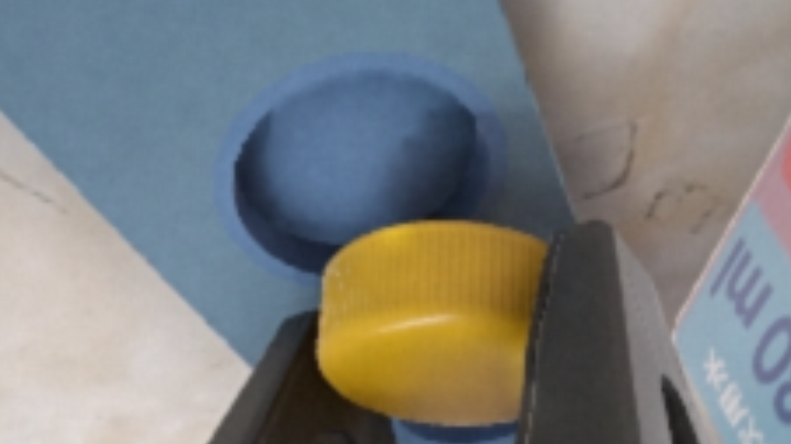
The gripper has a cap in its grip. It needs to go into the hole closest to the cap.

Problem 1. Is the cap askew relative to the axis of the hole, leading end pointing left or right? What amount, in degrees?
right, 17°

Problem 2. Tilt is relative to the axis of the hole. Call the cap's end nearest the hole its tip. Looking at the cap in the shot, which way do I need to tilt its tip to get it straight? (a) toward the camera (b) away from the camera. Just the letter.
b

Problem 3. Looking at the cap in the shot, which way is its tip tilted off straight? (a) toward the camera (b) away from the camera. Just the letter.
a

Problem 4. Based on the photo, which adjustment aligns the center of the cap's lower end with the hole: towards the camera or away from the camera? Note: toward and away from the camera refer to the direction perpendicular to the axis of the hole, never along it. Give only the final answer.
towards

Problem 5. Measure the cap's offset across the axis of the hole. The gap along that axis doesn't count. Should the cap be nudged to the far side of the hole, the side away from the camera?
No

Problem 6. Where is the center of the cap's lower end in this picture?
(452, 293)

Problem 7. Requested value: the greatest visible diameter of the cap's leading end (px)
262 px

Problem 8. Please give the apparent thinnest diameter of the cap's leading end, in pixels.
128 px

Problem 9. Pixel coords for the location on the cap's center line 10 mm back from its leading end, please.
(448, 372)

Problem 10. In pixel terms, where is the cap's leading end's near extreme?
(428, 220)

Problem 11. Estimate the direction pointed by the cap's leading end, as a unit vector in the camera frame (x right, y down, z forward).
[0.08, -0.89, 0.44]

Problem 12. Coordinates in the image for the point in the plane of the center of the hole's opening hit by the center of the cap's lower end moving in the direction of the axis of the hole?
(425, 204)

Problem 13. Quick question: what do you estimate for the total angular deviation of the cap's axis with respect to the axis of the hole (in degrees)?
20°
